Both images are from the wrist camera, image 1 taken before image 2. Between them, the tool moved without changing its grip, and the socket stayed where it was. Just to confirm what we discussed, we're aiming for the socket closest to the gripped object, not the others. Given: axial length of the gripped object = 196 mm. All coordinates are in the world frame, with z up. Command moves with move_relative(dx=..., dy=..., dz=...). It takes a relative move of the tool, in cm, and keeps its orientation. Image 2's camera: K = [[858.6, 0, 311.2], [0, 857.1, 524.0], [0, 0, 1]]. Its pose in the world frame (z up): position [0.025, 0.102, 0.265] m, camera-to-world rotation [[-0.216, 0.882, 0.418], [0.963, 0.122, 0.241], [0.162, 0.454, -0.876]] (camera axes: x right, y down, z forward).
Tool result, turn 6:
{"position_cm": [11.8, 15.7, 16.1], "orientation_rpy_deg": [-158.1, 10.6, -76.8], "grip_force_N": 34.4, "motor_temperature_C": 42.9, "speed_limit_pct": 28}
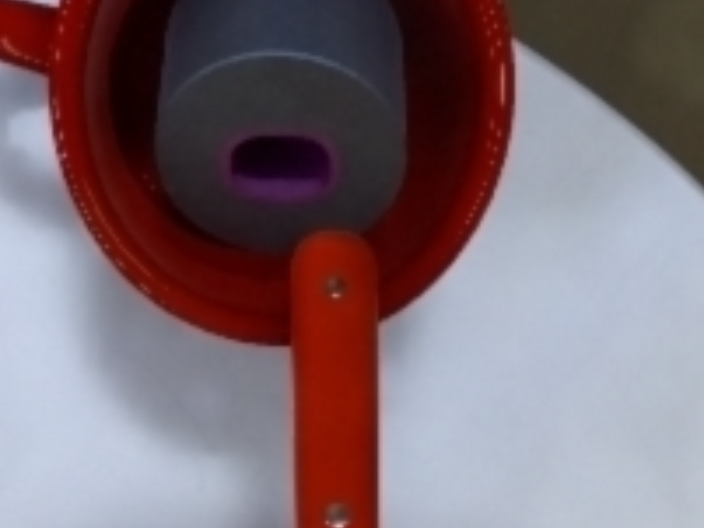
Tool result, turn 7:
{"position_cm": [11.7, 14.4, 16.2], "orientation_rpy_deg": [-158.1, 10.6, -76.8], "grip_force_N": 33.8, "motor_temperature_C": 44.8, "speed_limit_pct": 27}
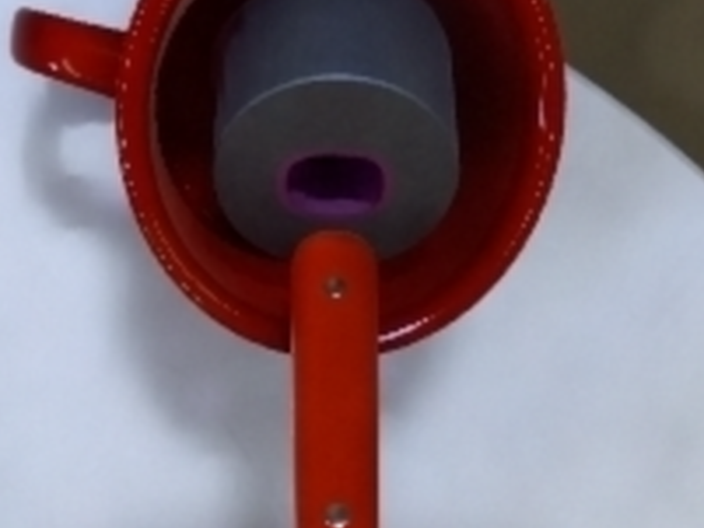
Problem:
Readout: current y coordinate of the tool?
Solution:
14.4 cm

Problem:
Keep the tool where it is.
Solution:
move_relative(dx=0.0, dy=0.0, dz=0.0)

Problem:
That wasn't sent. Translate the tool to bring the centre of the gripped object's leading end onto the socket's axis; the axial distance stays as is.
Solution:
move_relative(dx=-0.2, dy=-0.1, dz=0.2)

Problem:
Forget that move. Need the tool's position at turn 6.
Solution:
[11.8, 15.7, 16.1]
